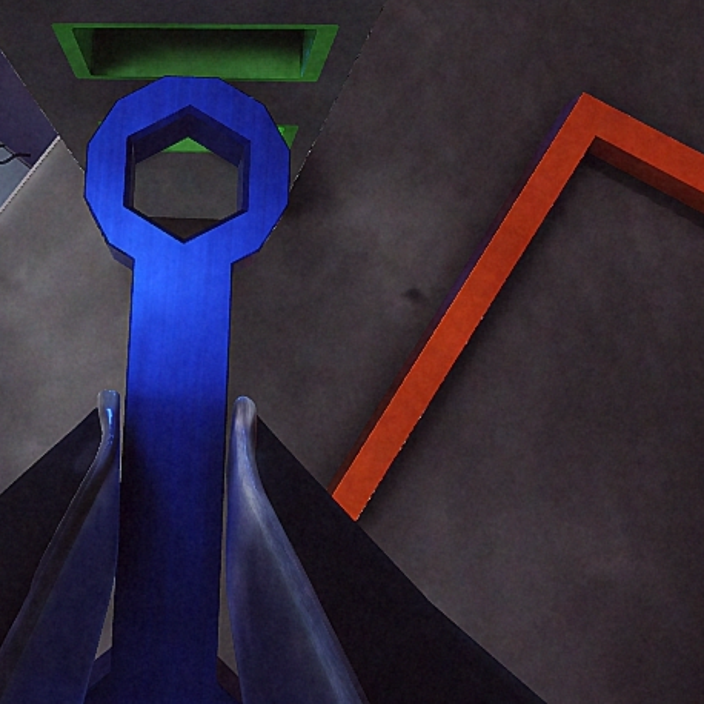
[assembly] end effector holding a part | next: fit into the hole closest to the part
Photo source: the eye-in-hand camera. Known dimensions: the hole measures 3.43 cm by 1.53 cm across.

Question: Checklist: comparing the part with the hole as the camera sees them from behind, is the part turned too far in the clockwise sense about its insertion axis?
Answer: Yes
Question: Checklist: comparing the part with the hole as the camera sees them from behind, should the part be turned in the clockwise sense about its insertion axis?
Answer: No
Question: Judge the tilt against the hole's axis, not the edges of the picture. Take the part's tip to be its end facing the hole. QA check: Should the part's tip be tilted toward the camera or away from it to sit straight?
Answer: The tip should be tilted 4° toward the camera.
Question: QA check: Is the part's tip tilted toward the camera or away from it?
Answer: The tip is tilted 4° away from the camera.
